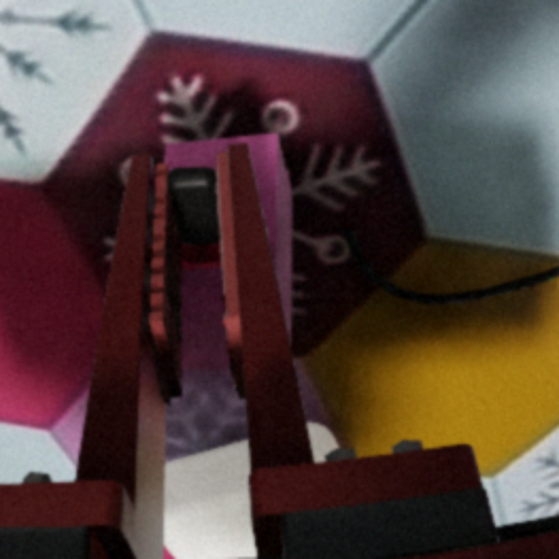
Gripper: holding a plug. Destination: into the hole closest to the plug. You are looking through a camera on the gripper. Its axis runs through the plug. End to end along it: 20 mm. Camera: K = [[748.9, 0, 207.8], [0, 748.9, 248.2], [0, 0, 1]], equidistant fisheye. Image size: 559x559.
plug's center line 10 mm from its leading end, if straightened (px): (191, 209)
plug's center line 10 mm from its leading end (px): (197, 205)
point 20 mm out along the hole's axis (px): (192, 182)
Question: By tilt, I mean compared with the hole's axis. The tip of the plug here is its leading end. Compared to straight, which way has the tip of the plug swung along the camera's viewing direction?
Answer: Toward the camera
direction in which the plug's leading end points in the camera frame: [0.12, 0.63, 0.77]
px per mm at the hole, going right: 4.7
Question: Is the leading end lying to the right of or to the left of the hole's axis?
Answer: left
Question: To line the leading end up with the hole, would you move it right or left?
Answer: right
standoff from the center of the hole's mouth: 2.2 mm
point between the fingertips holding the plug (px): (196, 195)
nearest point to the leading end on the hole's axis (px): (212, 235)
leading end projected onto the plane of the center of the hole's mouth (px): (205, 244)
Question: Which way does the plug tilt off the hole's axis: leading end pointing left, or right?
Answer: left
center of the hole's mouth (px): (214, 241)
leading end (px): (203, 238)
